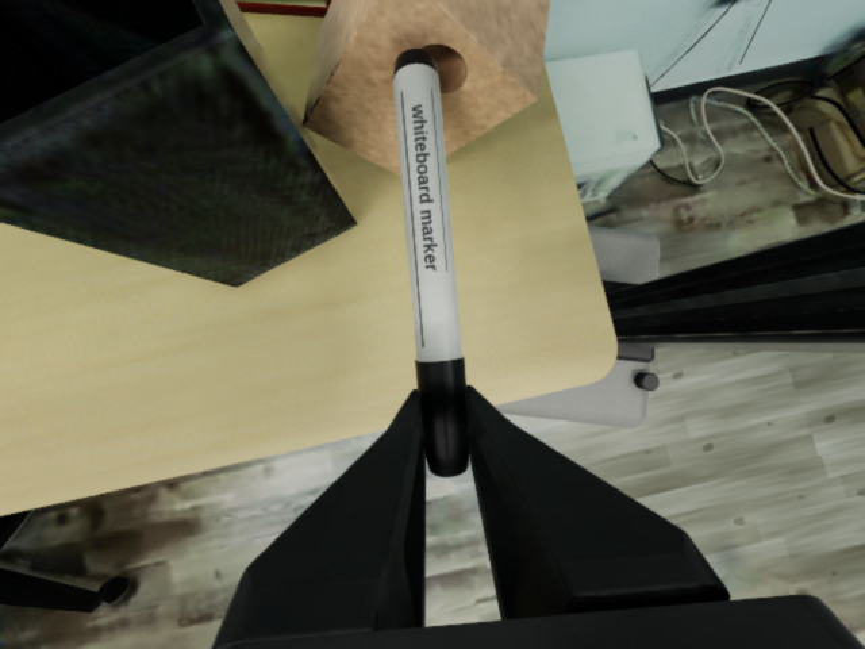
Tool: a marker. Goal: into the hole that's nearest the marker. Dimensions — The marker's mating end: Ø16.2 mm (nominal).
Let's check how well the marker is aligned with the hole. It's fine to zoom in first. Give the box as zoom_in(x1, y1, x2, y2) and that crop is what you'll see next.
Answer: zoom_in(300, 0, 600, 300)
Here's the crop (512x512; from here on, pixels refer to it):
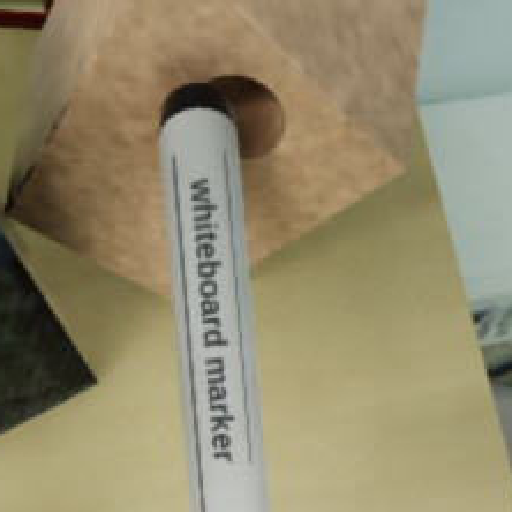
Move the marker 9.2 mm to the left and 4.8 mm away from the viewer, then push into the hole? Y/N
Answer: No. That move goes the wrong way. Tilt the marker's tail end 13° to the left, pivoting on its leading end. Shift the marker 9.2 mm to the right and 4.8 mm away from the viewer. Then push it straight in.
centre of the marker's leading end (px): (195, 109)
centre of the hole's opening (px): (238, 120)
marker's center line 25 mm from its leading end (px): (205, 229)
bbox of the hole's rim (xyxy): [190, 75, 285, 159]
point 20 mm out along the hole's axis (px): (225, 208)
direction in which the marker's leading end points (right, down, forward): [-0.08, -1.00, 0.00]
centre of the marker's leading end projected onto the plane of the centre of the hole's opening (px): (198, 89)
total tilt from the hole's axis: 13°
